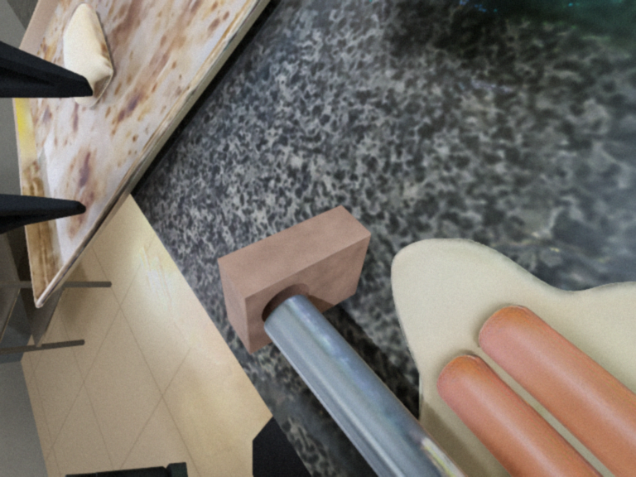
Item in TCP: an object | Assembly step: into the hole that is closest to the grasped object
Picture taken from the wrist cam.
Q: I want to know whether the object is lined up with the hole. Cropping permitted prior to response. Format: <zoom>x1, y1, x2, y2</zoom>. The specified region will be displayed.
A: <zoom>210, 187, 500, 477</zoom>
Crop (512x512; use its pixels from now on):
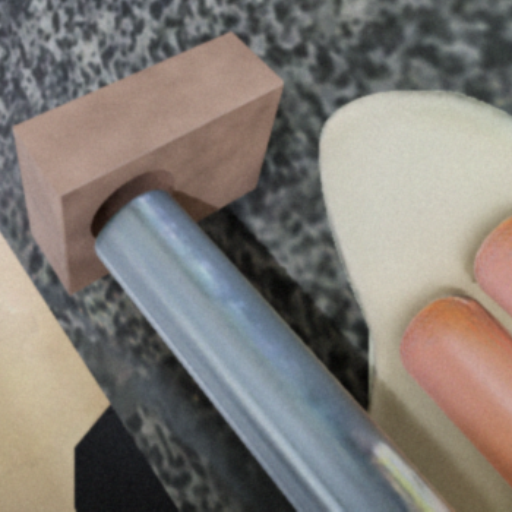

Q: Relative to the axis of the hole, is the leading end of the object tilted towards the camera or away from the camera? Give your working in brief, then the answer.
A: Leading end at (132, 221)
50 mm back along its center line: (269, 385)
If it were straight, that would be at (257, 393)
The difference has a component of 2.7 px away from the camera
At about 0.78 px/mm, that's 2.7 / 0.78 = 3.5 mm
Its back end leans asin(3.5 / 50) = 4° that way, so its leading end points towards the camera
Answer: towards

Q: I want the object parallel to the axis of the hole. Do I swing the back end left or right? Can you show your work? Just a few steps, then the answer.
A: Leading end at (132, 221)
50 mm back along its center line: (269, 385)
If it were straight, that would be at (257, 393)
The difference has a component of 14.4 px right
At about 4.72 px/mm, that's 14.4 / 4.72 = 3.1 mm
Its back end leans asin(3.1 / 50) = 4° that way, so its leading end points left
Answer: left

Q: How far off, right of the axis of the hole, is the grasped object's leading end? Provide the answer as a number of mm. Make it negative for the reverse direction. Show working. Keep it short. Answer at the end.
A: Leading end at (132, 221), hole at (134, 206)
Gap along the axis ≈ 3.2 mm
Pushed straight in, it lands at (125, 212)
Its miss has a component of 10.8 px left
Scale that way ≈ 3.98 px/mm
Offset = 10.8 / 3.98 = 2.7 mm
Answer: -2.7
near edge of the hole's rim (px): (120, 186)
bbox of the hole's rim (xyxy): [90, 169, 174, 240]
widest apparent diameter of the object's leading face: 95 px
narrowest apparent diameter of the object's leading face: 35 px
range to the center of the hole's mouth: 17.3 cm
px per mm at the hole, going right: 4.0
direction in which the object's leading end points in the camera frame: [-0.64, -0.63, 0.45]
